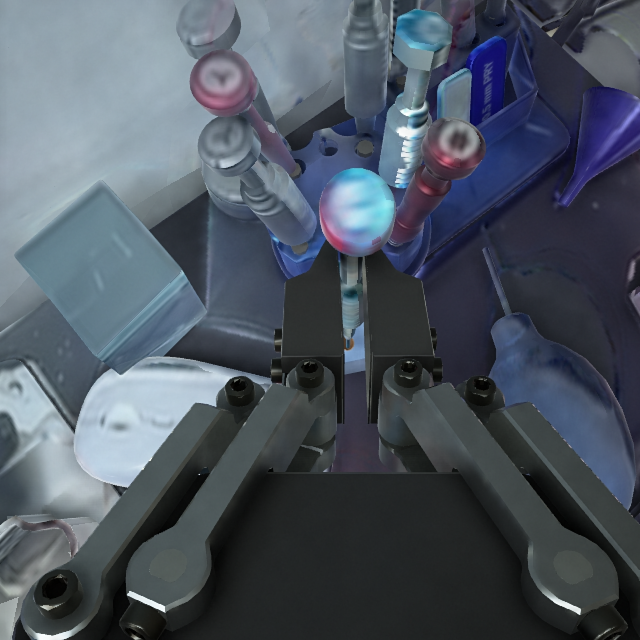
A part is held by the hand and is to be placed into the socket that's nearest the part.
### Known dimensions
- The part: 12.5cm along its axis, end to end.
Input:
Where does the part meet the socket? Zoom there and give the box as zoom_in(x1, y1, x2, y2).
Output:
zoom_in(300, 280, 400, 380)
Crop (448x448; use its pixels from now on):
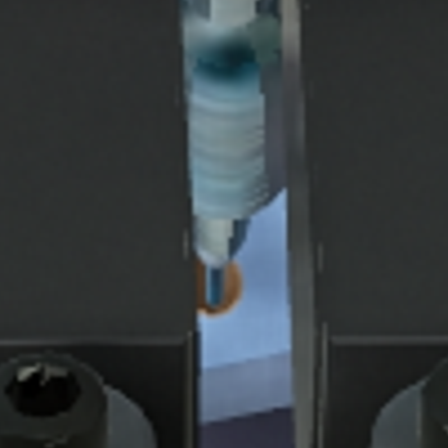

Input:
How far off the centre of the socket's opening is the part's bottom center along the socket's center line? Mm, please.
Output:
Hard to tell from nearly end-on: probably 3 to 31 mm. A look from the side would settle it.

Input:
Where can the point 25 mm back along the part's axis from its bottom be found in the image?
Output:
(215, 223)

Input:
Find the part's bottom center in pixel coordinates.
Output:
(214, 304)

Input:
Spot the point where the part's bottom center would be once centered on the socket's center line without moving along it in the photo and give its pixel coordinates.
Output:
(212, 265)

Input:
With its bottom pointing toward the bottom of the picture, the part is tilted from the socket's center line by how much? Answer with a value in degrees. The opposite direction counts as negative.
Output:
1

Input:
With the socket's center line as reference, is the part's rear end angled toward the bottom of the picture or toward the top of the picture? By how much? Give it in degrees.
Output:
Up, 1°

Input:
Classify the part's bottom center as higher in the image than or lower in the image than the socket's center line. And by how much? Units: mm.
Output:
Lower, 4 mm

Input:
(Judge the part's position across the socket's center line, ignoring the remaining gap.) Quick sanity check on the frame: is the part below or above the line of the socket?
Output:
Below

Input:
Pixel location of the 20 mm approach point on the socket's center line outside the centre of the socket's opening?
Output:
(214, 225)

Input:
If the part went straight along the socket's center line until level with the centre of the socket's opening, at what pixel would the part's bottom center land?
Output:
(213, 320)

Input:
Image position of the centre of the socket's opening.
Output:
(211, 282)

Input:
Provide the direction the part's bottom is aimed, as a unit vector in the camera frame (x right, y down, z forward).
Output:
[0.04, 0.31, 0.95]
